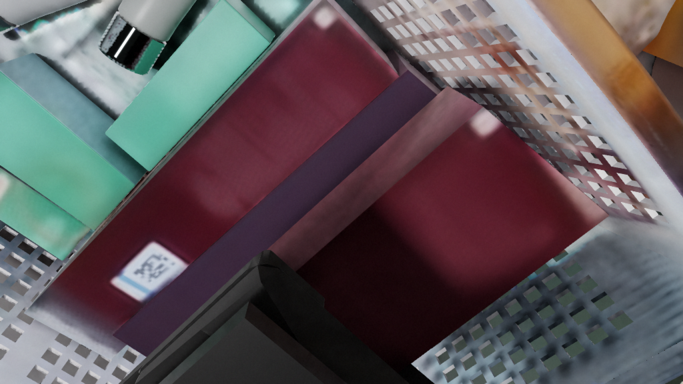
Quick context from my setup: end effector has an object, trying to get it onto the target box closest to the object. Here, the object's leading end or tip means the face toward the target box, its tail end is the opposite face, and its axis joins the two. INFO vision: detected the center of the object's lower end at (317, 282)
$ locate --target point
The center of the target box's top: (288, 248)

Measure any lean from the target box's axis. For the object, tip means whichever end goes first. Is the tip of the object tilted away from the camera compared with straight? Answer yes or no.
yes
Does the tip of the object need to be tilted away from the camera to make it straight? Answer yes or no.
no
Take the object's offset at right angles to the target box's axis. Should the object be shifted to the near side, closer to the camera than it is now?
Yes
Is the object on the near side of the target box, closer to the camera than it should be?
No
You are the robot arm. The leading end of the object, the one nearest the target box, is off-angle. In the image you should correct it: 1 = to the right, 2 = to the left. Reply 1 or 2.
2
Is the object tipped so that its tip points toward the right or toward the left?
Its tip points toward the right.
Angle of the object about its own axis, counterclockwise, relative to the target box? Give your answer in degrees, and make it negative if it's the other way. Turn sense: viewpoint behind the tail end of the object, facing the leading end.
1
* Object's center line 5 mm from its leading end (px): (316, 288)
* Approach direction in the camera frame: [-0.03, -0.43, 0.90]
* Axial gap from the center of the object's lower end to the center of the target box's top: 25.5 mm
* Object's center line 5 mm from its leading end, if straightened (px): (317, 289)
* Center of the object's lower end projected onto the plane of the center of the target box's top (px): (317, 253)
